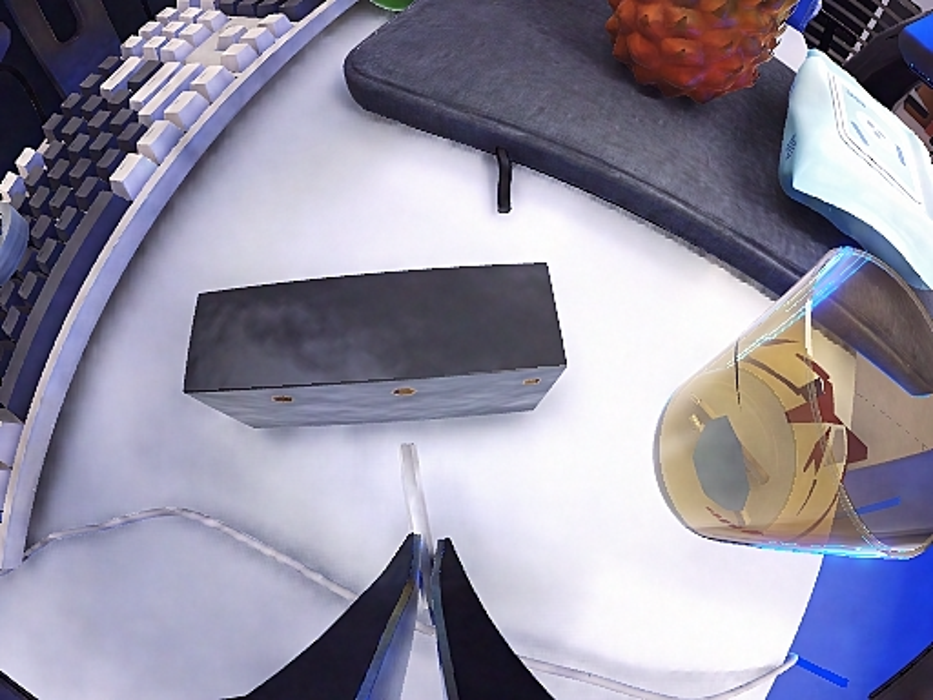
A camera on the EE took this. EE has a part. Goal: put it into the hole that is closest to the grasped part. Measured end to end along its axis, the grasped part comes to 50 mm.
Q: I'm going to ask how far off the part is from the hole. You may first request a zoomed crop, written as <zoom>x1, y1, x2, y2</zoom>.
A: <zoom>290, 330, 510, 550</zoom>
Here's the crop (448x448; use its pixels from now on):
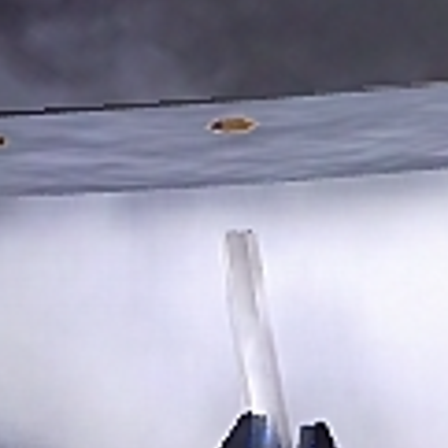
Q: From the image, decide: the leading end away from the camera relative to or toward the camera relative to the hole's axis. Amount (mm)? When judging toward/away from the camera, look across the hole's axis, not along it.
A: Away, 6.3 mm
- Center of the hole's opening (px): (232, 125)
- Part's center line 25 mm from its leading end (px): (265, 414)
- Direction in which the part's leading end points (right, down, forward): [-0.19, -0.85, 0.50]
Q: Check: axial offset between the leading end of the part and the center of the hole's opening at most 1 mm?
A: No
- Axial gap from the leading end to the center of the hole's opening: 14.1 mm
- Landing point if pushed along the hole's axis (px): (231, 138)
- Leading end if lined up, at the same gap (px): (237, 228)
